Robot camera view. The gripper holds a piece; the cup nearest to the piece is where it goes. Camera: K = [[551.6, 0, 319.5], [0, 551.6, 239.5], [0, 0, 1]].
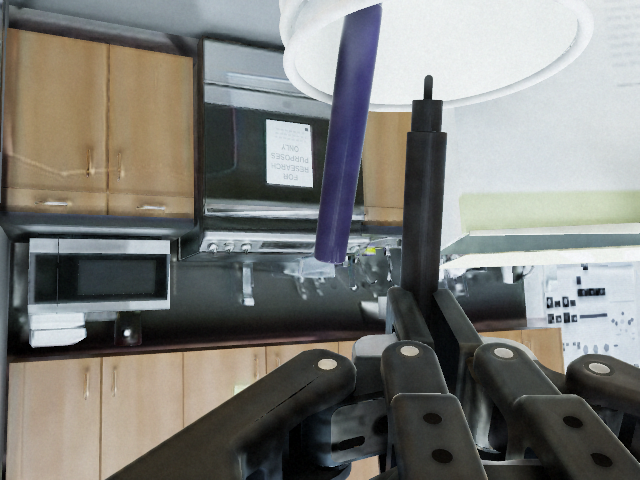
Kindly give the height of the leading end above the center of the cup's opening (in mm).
1.5
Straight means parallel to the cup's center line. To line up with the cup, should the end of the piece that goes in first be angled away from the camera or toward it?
away
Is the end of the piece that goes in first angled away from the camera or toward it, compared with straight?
toward
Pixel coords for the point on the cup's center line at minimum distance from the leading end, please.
[431, 68]
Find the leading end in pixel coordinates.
[428, 74]
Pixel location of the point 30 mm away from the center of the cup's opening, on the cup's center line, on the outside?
[438, 173]
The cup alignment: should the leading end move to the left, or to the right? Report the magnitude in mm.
0.9 mm right
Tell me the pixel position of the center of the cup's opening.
[431, 63]
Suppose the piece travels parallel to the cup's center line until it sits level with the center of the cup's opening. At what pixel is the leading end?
[428, 69]
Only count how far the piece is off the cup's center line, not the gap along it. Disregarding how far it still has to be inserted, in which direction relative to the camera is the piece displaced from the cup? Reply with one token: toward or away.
away
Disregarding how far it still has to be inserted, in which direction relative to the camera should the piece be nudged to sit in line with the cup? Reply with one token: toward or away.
toward
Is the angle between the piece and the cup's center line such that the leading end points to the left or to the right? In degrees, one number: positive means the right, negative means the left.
7
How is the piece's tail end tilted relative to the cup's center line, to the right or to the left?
Left
